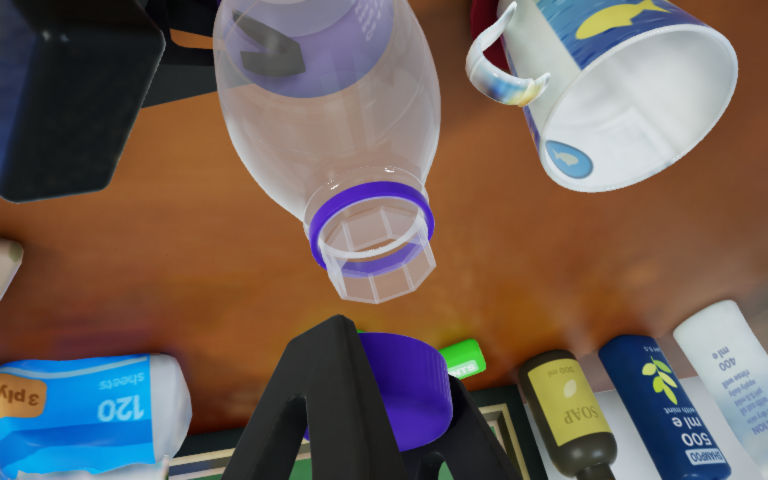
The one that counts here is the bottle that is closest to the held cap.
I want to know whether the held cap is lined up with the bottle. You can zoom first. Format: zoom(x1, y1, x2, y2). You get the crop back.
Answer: zoom(250, 170, 550, 470)
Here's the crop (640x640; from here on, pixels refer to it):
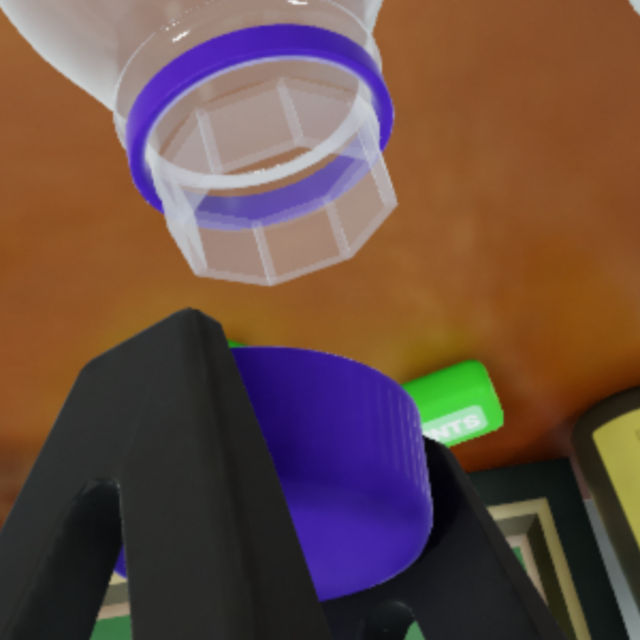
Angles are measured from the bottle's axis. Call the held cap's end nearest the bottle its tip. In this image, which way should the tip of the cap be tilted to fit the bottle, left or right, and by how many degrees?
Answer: Left, 11.9 degrees
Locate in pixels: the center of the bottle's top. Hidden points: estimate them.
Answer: (285,217)
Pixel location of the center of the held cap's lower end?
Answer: (259,429)
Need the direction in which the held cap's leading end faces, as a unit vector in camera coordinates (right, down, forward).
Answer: [-0.02, -0.77, 0.64]
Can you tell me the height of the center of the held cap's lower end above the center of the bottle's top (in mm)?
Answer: 22.8 mm
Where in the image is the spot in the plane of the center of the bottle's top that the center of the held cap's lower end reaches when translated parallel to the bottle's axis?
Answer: (212,234)
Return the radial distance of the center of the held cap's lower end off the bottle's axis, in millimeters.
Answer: 7.7 mm
